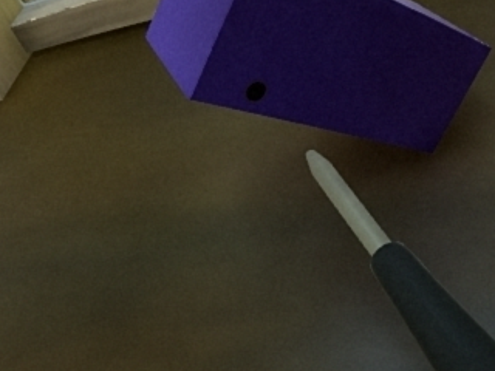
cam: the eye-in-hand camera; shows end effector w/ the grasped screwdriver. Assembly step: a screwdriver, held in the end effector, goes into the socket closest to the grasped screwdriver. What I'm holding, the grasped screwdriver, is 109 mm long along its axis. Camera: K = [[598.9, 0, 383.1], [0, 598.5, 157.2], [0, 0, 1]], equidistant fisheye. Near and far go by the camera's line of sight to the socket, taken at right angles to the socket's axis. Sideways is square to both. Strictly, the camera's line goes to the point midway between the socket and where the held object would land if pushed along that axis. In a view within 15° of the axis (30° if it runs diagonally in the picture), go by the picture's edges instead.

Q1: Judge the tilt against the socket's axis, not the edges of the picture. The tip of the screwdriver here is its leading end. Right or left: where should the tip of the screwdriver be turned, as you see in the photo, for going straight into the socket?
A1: left
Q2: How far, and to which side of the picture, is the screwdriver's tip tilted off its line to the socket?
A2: 4° to the right
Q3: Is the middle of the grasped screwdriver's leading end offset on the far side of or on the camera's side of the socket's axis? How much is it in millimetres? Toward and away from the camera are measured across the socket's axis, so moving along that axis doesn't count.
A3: far side, 2.1 mm
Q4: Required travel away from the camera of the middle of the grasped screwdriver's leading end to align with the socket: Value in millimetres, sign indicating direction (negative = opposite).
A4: -2.1
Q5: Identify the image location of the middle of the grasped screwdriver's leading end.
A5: x=310, y=154
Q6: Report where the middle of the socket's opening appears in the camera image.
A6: x=256, y=91
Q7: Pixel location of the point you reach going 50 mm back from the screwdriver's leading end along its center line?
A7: x=429, y=312
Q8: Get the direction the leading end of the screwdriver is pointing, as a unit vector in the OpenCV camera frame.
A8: [-0.50, -0.56, 0.66]
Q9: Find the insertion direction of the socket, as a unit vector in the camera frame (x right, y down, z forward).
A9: [-0.57, -0.52, 0.64]
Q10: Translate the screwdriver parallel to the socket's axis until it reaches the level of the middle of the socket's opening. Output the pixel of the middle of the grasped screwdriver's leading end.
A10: x=258, y=98
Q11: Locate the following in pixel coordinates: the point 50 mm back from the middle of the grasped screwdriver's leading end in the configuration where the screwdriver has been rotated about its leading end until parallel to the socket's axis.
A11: x=448, y=299
